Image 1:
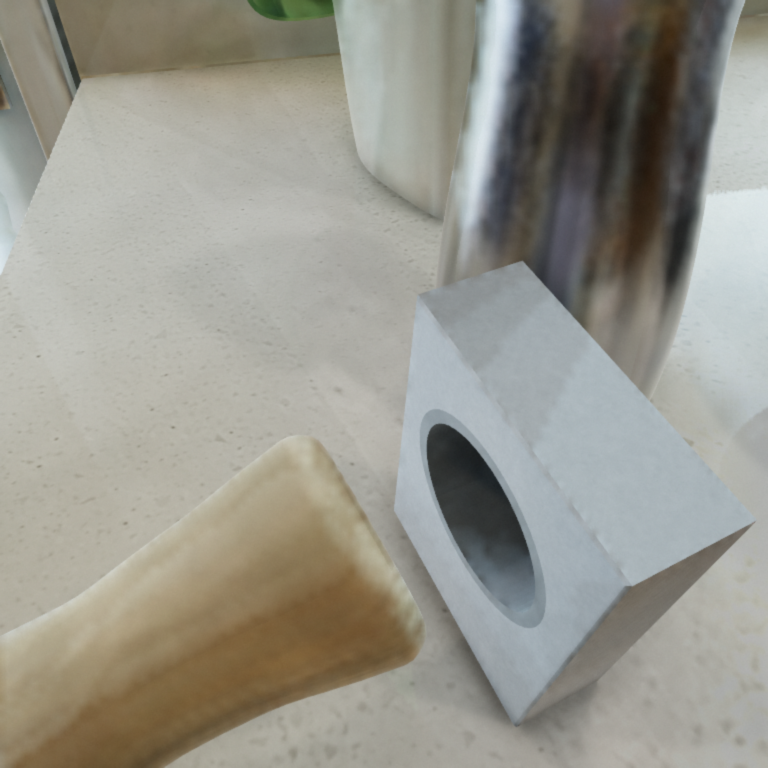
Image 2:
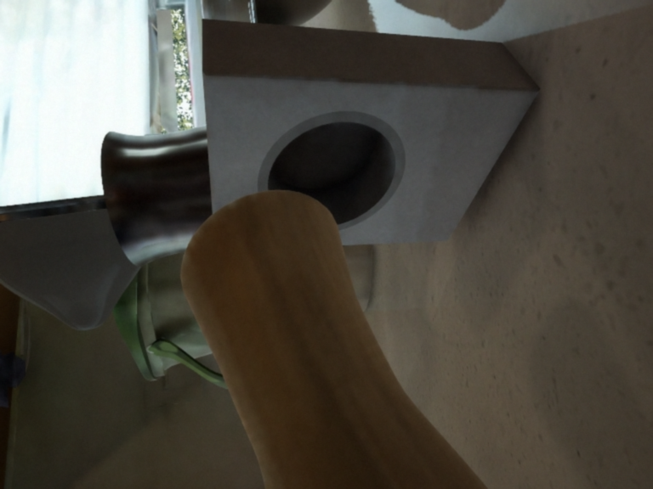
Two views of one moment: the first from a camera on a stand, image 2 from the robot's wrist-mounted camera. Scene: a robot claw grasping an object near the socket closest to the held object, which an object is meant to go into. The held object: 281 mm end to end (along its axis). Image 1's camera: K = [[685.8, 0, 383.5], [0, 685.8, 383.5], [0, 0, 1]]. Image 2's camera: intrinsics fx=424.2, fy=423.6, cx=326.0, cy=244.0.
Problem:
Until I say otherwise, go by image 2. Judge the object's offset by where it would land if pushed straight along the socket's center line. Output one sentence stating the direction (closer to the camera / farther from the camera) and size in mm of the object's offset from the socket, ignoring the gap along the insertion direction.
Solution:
The object is 10.7 mm closer to the camera.
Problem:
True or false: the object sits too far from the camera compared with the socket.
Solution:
False
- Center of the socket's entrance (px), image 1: (475, 516)
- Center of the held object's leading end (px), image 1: (372, 528)
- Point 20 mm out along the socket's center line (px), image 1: (398, 550)
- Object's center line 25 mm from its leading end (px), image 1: (251, 602)
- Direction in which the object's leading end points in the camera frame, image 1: [0.86, -0.50, 0.15]
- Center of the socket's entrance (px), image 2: (332, 181)
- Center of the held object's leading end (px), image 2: (257, 247)
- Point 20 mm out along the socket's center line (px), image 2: (344, 227)
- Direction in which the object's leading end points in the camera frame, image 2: [-0.40, -0.72, 0.56]
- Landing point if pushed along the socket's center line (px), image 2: (249, 170)
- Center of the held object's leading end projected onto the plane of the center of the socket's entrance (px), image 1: (507, 470)
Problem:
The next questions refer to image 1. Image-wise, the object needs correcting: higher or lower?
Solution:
Lower
